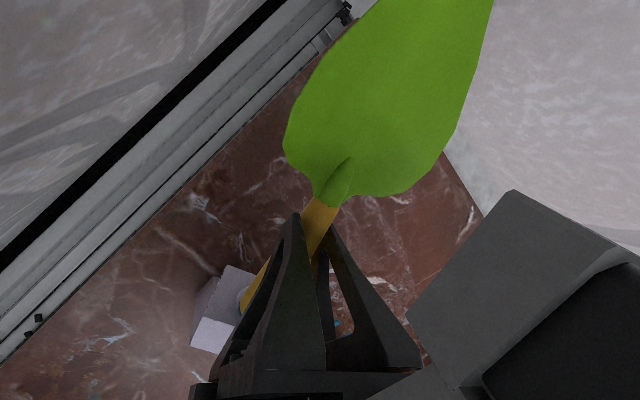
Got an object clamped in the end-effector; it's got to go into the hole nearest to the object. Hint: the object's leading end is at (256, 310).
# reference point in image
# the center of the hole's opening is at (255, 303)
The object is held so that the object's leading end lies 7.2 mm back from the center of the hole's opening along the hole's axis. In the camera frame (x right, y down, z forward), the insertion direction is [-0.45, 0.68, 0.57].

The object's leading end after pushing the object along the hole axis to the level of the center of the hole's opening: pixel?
(253, 314)
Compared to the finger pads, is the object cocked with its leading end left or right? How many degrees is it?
right, 1 degree
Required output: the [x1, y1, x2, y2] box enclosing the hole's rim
[235, 285, 273, 322]
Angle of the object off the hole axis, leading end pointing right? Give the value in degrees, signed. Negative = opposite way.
-1
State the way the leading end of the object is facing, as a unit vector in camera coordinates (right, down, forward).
[-0.46, 0.74, 0.49]
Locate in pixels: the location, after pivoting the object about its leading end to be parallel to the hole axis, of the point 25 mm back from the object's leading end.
(269, 292)
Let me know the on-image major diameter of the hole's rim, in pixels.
39 px
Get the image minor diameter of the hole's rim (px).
36 px
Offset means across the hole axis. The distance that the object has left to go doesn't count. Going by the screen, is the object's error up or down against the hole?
The error is down on the screen.
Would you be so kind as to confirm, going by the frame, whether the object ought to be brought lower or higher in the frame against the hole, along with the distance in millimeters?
Higher, 8.8 mm
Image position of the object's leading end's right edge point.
(274, 314)
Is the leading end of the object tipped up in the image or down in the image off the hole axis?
down
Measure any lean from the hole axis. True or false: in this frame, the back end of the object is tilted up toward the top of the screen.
True
